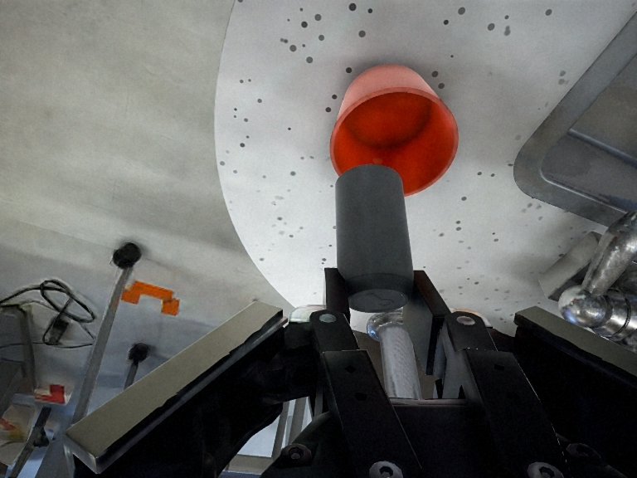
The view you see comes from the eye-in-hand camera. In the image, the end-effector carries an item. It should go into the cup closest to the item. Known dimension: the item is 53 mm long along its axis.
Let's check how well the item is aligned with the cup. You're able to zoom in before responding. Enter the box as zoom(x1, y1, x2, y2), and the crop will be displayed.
zoom(210, 50, 560, 400)
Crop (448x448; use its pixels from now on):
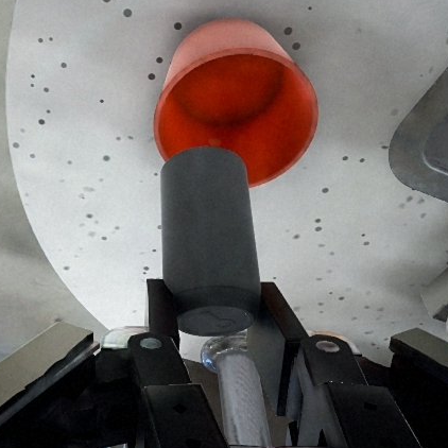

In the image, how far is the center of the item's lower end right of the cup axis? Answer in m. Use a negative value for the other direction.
-0.0126

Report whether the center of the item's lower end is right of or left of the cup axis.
Left
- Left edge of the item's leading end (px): (161, 175)
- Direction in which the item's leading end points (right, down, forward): [0.00, -0.86, 0.51]
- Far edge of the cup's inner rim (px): (241, 186)
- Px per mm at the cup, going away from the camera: 2.4
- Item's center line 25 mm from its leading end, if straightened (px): (207, 220)

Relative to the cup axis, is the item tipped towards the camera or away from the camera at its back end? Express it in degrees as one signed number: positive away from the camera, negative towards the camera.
16

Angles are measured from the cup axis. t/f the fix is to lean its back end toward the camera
true
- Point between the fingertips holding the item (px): (208, 303)
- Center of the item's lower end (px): (202, 170)

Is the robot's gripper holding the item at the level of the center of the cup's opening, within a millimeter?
No
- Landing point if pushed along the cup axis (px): (199, 132)
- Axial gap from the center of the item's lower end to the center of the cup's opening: 0.0224 m
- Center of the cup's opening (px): (234, 127)
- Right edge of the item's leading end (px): (244, 164)
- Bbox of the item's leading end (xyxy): [160, 142, 244, 194]
